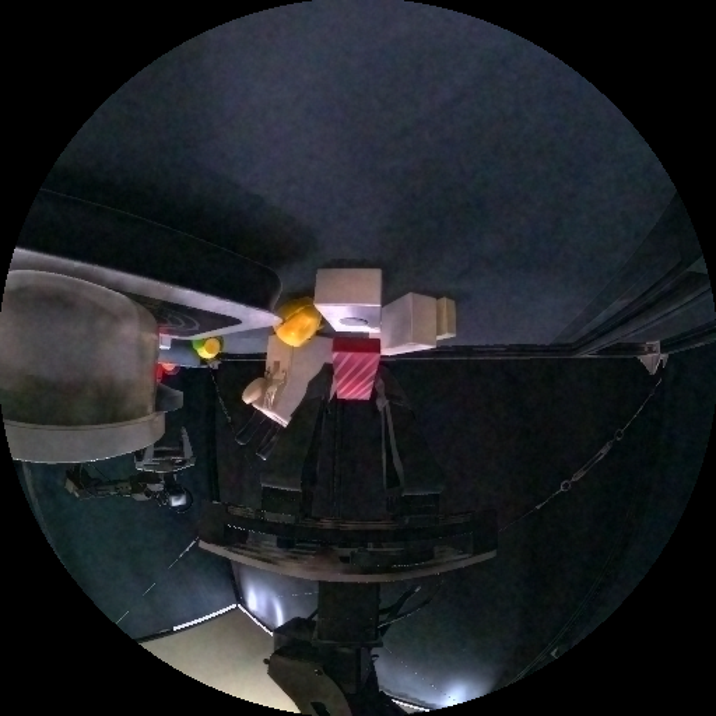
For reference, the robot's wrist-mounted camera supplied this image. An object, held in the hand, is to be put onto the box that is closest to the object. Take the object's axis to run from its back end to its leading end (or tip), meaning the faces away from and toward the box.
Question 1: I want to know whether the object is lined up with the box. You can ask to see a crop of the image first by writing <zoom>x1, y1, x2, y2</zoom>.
<zoom>280, 300, 420, 440</zoom>
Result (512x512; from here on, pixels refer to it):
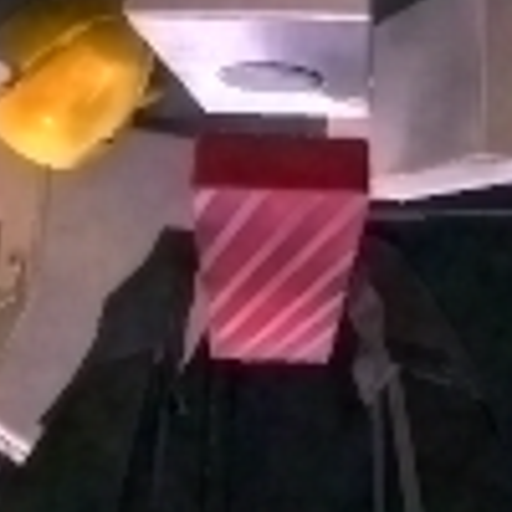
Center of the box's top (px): (271, 82)
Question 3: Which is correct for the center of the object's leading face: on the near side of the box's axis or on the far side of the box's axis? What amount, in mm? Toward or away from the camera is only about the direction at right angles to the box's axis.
Hard to tell from this view: somewhere between 10 mm to the near side and 7 mm to the far side. A closer look or another angle would help.
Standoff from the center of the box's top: 29 mm
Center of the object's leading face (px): (275, 245)
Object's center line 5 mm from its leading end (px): (275, 271)
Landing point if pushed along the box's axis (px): (283, 85)
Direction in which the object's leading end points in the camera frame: [0.02, -0.89, 0.46]
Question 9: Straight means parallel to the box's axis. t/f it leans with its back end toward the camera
true
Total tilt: 22°
